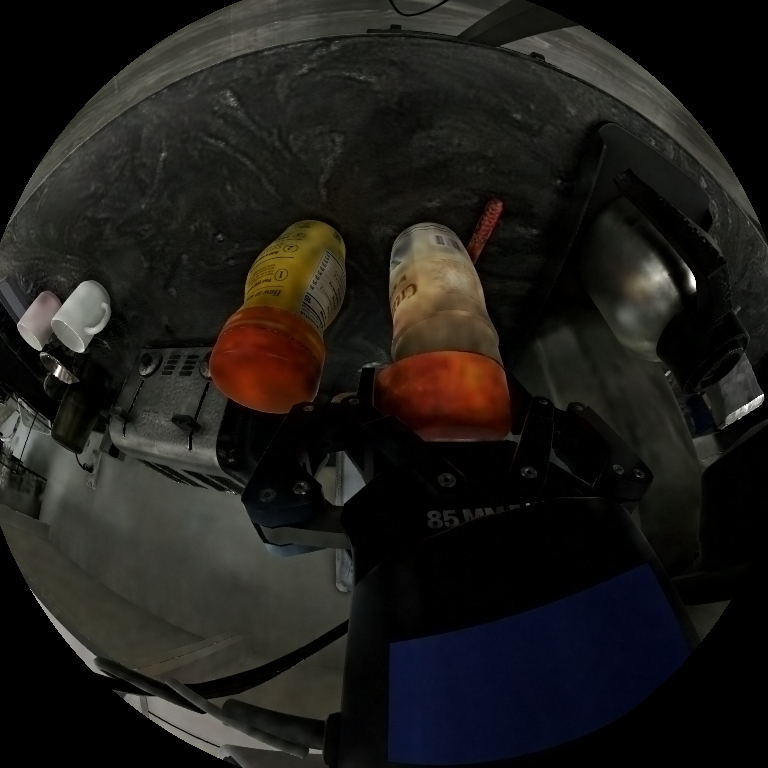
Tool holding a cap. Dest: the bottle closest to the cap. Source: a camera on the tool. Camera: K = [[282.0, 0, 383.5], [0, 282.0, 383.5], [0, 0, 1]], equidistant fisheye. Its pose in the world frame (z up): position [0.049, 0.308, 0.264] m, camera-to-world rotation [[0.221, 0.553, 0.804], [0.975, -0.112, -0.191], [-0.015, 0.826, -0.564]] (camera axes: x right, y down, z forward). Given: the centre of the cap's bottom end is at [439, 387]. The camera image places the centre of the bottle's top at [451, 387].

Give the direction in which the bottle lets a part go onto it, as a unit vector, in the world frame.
[0.00, 0.00, -1.00]

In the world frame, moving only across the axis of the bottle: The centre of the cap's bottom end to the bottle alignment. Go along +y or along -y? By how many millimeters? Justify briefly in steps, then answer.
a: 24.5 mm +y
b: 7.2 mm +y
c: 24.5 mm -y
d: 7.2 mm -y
Move right ≈ 6.8 mm, along [-0.03, 1.00, 0.00]
Move farther from the camera ≈ 13.3 mm, along [1.00, 0.03, 0.00]
y: 6.8 × 1.0 + 13.3 × 0.03 = 7.2 mm
Final answer: b

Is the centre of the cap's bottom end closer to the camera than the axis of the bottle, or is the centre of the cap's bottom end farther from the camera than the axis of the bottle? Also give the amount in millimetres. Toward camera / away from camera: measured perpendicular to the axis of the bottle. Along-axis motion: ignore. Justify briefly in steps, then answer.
Leading end at [439, 387], bottle at [451, 387]
Gap along the axis ≈ 7.5 mm
Pushed straight on, it lands at [438, 376]
Its miss has a component of 12.4 px closer to the camera
Scale that way ≈ 0.93 px/mm
Offset = 12.4 / 0.93 = 13.3 mm
Final answer: closer, 13.3 mm

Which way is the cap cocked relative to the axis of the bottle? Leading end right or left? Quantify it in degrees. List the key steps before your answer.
Leading end at [439, 387]
20 mm back along its center line: [441, 420]
If it were straight, that would be at [442, 418]
The difference has a component of 1.3 px left
At about 1.86 px/mm, that's 1.3 / 1.86 = 0.7 mm
Its back end leans asin(0.7 / 20) = 2° that way, so its leading end points right
Final answer: right, 2°

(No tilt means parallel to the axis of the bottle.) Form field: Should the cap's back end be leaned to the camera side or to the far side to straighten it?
The back end should be leaned 7° to the camera side.

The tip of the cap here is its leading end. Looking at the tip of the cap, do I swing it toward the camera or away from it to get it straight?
Away

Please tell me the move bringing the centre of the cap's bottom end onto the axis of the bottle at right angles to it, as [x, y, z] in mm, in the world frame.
[13.1, 7.1, 0.0]

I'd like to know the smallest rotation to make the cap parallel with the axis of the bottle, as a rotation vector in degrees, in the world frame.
[-2, -7, 0]
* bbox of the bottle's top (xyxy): [395, 351, 505, 413]
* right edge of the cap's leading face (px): [504, 380]
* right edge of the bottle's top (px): [505, 380]
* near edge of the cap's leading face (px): [432, 351]
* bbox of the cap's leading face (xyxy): [373, 350, 505, 411]
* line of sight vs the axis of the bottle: 57°
